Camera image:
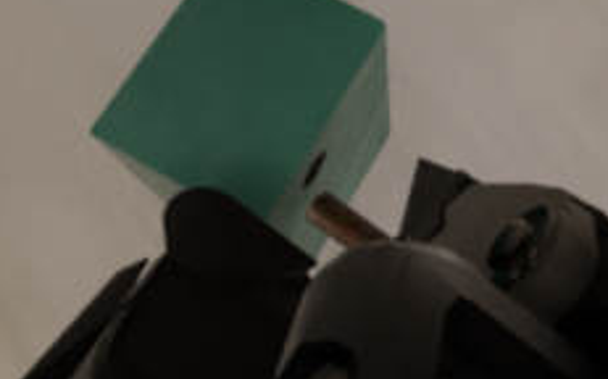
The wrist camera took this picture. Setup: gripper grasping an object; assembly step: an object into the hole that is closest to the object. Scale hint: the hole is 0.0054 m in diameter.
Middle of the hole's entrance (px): [314, 169]
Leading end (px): [315, 203]
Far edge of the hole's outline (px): [317, 171]
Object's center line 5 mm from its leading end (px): [343, 224]
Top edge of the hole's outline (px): [324, 153]
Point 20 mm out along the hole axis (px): [437, 238]
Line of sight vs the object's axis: 76 degrees
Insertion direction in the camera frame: [-0.87, -0.46, 0.18]
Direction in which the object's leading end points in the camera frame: [-0.81, -0.53, 0.25]
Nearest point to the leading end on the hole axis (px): [330, 178]
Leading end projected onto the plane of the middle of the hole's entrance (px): [298, 194]
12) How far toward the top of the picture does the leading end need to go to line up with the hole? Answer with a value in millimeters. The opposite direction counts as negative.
+4.1
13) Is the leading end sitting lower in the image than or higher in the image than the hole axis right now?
Lower
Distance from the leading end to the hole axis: 4.2 mm
